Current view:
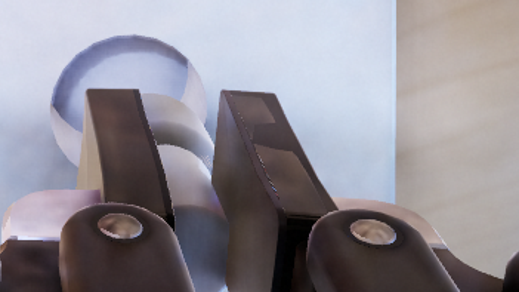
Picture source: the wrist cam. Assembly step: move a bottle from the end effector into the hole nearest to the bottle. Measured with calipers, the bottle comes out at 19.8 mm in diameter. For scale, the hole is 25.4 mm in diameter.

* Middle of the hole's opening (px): [128, 110]
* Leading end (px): [146, 149]
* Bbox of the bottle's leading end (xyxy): [84, 90, 207, 207]
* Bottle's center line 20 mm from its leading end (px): [162, 195]
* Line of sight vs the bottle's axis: 21°
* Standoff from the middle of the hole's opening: 2 mm
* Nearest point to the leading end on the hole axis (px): [129, 114]
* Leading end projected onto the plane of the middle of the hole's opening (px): [144, 145]
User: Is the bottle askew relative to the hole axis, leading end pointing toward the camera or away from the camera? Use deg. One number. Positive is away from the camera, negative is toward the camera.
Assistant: 1
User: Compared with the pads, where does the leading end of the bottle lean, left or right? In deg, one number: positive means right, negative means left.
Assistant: 0
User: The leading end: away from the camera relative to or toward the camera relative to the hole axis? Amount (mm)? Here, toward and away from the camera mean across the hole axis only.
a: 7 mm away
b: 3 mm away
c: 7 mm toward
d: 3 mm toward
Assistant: a
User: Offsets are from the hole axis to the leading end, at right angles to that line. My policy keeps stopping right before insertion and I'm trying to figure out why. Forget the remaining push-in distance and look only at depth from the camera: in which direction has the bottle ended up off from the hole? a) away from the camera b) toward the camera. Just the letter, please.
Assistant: a
